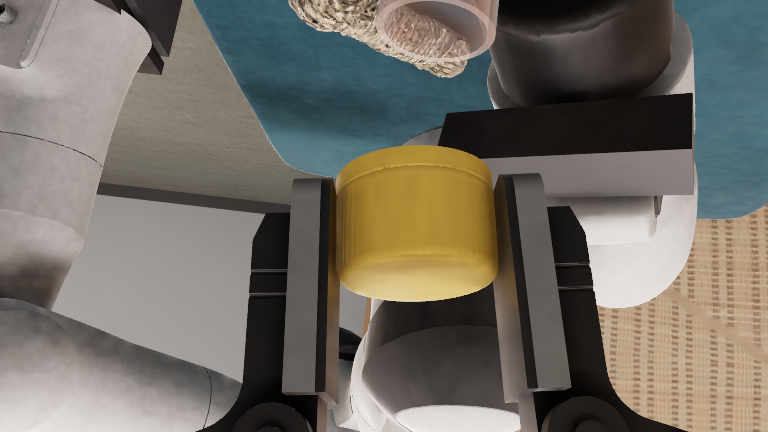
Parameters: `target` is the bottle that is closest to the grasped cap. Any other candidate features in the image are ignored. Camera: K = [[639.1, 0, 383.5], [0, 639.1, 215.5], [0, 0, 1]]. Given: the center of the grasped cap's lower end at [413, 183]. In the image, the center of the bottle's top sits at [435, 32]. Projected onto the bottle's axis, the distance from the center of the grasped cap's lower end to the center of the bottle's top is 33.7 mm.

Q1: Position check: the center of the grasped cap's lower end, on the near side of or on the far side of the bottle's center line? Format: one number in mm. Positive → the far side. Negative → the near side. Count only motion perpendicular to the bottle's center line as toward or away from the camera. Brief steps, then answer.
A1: Leading end at [413, 183], bottle at [435, 32]
Gap along the axis ≈ 33.7 mm
Pushed straight on, it lands at [432, 31]
Its miss has a component of 0.2 px to the near side
Scale that way ≈ 2.57 px/mm
Offset = 0.2 / 2.57 = 0.1 mm
Final answer: -0.1

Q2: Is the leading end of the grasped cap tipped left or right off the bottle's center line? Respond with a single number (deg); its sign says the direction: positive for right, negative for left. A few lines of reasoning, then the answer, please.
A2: Leading end at [413, 183]
20 mm back along its center line: [417, 280]
If it were straight, that would be at [401, 283]
The difference has a component of 14.9 px right
At about 5.35 px/mm, that's 14.9 / 5.35 = 2.8 mm
Its back end leans asin(2.8 / 20) = 8° that way, so its leading end points left
Final answer: -8

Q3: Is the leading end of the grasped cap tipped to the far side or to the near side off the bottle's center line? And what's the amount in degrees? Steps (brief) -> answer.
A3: If it were straight, the grasped cap would be seen about 72° from end-on
It's seen about 64° from end-on
Its back end leans 72 - 64 = 8° to the near side, so its leading end points to the far side
Final answer: far side, 8 degrees
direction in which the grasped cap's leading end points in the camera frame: [-0.01, -0.92, 0.39]
